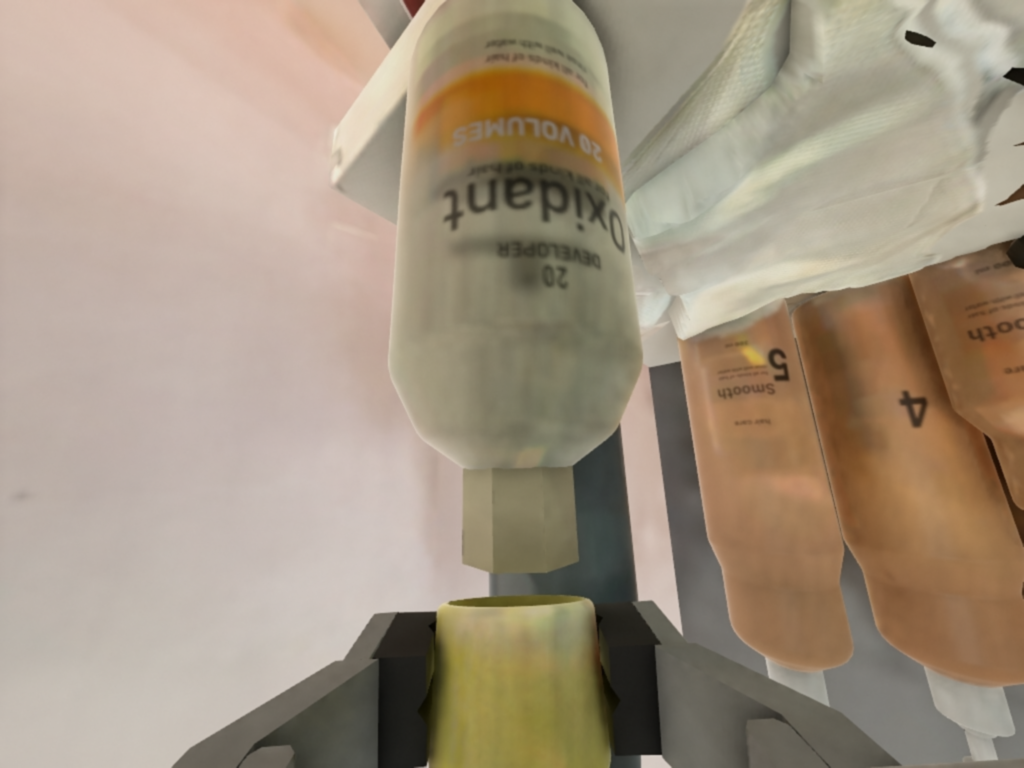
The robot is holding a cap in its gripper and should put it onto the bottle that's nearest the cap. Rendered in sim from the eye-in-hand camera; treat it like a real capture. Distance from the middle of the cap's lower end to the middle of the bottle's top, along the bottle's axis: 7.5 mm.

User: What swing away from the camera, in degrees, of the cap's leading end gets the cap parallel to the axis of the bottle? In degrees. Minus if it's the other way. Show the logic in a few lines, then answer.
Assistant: Leading end at [515, 600]
20 mm back along its center line: [519, 723]
If it were straight, that would be at [518, 708]
The difference has a component of 18.8 px nearer to the camera
At about 3.59 px/mm, that's 18.8 / 3.59 = 5.2 mm
Its rear end leans asin(5.2 / 20) = 15° that way, so its leading end points further from the camera
=> -15

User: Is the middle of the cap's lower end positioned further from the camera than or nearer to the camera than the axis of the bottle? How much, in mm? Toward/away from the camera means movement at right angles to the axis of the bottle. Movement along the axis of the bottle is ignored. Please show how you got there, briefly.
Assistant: Leading end at [515, 600], bottle at [520, 556]
Gap along the axis ≈ 7.5 mm
Pushed straight on, it lands at [514, 562]
Its miss has a component of 6.2 px nearer to the camera
Scale that way ≈ 1.15 px/mm
Offset = 6.2 / 1.15 = 5.4 mm
=> nearer, 5.4 mm

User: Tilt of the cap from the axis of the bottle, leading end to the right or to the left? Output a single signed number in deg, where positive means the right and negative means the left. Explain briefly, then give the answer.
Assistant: Leading end at [515, 600]
20 mm back along its center line: [519, 723]
If it were straight, that would be at [518, 708]
The difference has a component of 0.5 px to the right
At about 5.0 px/mm, that's 0.5 / 5.0 = 0.1 mm
Its rear end leans asin(0.1 / 20) = 0° that way
=> 0

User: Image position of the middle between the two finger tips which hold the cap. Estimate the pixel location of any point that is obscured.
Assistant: [515, 636]

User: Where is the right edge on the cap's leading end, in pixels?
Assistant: [592, 597]

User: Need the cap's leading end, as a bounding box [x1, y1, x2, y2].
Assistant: [437, 594, 592, 608]

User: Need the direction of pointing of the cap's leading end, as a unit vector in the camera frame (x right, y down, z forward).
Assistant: [-0.03, -0.88, 0.48]

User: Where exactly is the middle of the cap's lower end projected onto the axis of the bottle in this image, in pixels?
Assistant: [521, 591]
